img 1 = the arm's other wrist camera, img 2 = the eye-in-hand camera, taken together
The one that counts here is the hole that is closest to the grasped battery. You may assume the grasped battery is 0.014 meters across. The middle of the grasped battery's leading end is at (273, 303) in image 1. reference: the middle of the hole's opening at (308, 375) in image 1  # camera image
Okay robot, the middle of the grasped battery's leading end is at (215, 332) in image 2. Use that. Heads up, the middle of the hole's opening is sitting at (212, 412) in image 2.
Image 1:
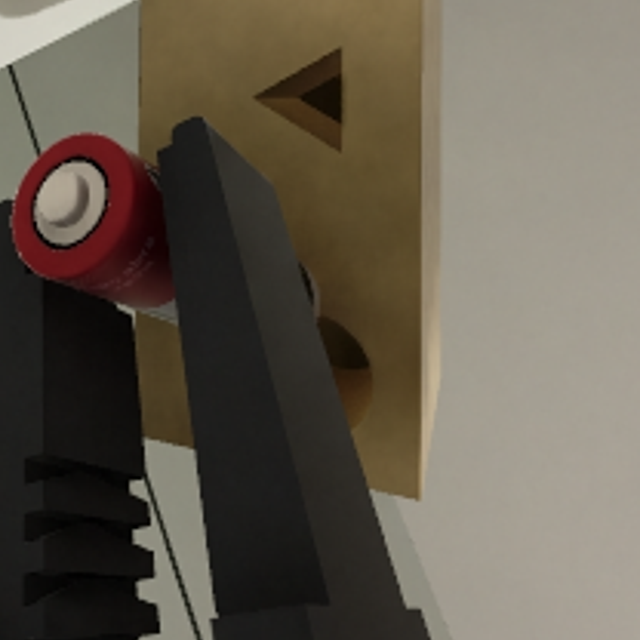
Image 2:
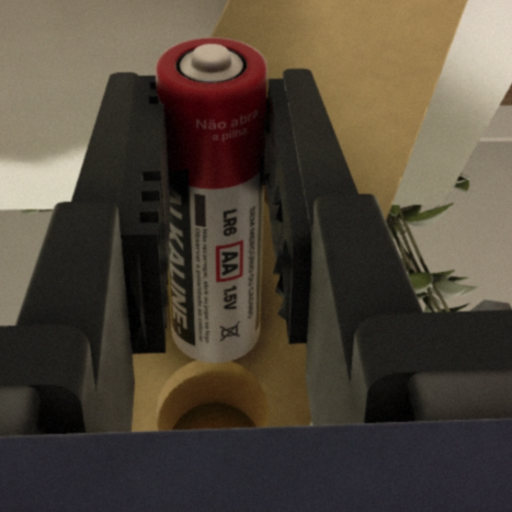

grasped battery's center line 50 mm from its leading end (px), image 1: (60, 197)
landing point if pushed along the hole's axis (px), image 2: (216, 342)
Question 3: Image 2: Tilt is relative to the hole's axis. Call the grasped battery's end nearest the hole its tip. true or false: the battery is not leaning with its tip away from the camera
true
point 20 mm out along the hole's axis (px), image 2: (210, 379)
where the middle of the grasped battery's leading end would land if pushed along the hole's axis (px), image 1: (283, 294)
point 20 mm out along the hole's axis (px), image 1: (273, 431)
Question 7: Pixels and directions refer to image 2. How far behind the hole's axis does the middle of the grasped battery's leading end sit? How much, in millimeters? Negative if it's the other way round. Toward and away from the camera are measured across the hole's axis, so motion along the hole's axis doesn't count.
11.6
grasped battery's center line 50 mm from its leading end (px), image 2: (210, 55)
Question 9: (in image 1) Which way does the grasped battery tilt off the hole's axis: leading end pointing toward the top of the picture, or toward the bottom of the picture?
down
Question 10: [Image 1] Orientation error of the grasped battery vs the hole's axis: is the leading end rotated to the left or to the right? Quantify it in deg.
right, 9 degrees
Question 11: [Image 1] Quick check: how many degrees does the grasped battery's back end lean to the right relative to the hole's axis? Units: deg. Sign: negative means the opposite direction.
-9
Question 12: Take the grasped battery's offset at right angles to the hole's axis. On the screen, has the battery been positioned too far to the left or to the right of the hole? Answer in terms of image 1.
It has been positioned too far to the left.
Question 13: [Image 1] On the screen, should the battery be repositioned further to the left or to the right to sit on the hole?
It should be repositioned further to the right.
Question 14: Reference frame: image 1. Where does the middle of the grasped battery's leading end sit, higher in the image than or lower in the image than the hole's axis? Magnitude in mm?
higher, 11.1 mm
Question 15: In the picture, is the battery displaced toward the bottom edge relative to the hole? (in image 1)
No
